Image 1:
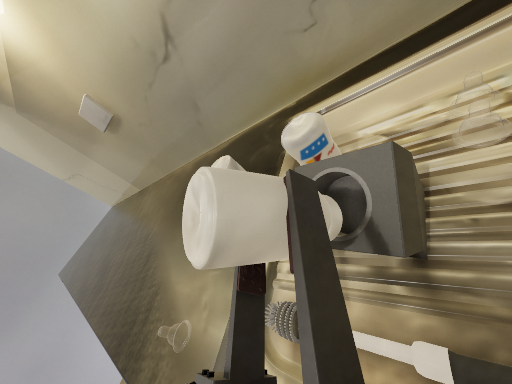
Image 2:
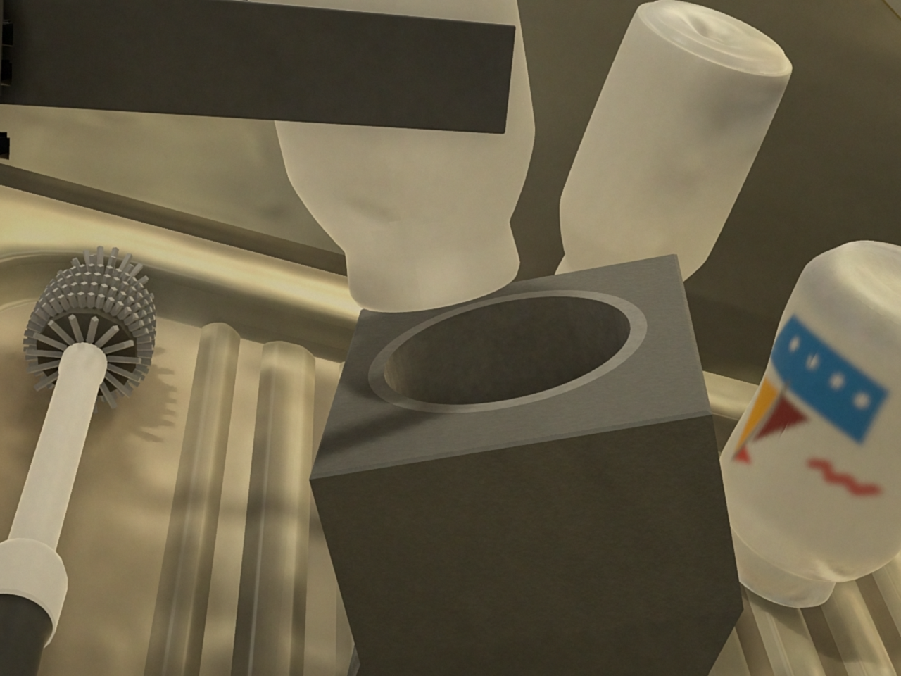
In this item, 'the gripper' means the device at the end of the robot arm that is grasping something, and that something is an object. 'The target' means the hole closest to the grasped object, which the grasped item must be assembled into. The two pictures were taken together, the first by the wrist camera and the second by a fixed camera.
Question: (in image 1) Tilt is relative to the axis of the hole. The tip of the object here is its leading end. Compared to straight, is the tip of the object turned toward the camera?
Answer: Yes

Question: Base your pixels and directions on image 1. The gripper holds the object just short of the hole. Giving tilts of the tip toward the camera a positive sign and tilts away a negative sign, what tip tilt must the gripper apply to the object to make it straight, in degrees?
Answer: -5°

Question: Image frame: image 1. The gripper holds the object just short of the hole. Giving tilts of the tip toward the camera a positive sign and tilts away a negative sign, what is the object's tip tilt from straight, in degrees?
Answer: +5°

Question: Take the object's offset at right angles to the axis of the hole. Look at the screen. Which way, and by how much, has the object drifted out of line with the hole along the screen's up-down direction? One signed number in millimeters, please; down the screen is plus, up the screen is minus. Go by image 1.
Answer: +11.9 mm

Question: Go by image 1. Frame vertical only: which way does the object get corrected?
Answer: Toward the top
